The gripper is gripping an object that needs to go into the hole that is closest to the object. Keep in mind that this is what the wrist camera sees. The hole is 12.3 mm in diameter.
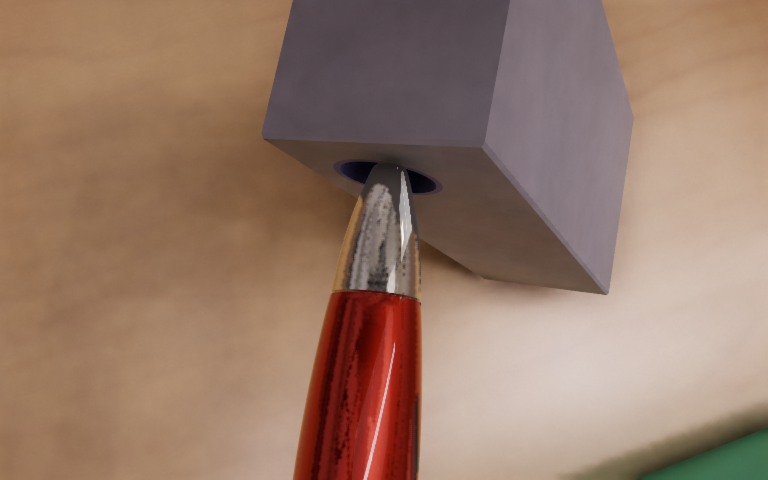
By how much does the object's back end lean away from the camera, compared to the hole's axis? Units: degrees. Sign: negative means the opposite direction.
-2
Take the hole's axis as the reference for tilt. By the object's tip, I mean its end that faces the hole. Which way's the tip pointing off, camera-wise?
Away from the camera.
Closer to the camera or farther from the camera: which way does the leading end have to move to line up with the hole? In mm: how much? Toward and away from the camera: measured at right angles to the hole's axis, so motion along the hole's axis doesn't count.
Farther, 7.3 mm
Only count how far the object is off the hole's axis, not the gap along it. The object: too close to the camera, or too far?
Too close
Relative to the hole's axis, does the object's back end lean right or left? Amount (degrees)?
Right, 5°
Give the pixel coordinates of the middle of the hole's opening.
(387, 178)
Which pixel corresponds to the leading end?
(390, 166)
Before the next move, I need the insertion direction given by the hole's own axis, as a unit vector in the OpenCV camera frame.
[0.19, -0.97, 0.17]
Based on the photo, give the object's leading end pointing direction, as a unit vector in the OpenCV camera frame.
[0.10, -0.97, 0.20]
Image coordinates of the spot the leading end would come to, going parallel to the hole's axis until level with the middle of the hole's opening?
(391, 162)
